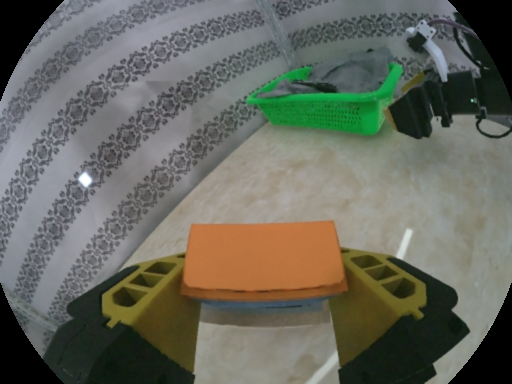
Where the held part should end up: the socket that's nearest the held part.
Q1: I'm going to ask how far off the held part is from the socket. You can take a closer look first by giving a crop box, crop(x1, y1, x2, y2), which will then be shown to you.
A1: crop(160, 170, 360, 370)
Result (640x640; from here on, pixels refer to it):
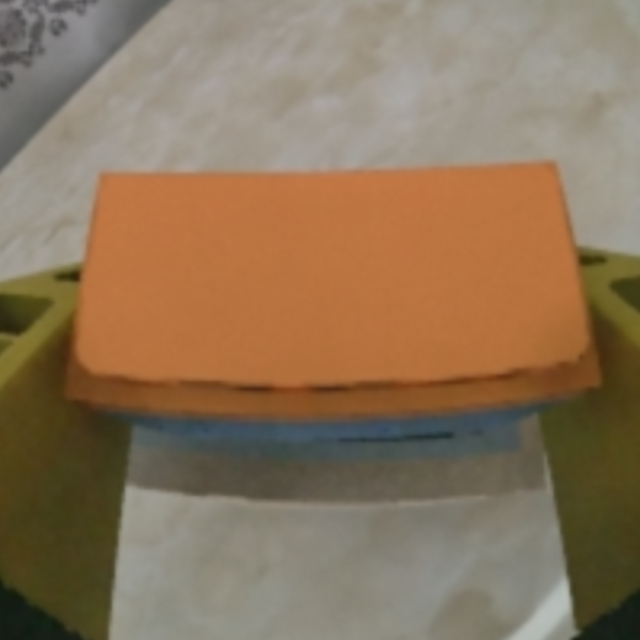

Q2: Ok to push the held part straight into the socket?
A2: Not yet. Roll the held part 2 degrees clockwise, as seen from its tail end. Move the held part 3.1 mm left and 2.4 mm up in the image. Then push it straight in.

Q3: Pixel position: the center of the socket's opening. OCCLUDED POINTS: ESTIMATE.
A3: [316, 356]

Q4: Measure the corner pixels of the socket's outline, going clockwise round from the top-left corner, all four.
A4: [166, 269], [472, 273], [483, 435], [146, 427]

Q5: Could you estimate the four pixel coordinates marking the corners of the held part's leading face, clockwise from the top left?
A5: [175, 283], [483, 276], [501, 426], [163, 434]

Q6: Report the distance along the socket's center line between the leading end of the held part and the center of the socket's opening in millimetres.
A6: Can't tell exactly from nearly end-on: roughly 0 to 10 mm. A side view would settle it.

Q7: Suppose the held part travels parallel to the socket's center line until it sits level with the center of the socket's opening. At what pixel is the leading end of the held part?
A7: [331, 367]

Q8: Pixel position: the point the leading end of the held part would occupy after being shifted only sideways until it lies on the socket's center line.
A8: [315, 348]

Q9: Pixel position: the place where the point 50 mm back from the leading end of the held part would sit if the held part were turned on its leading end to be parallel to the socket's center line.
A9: [331, 282]
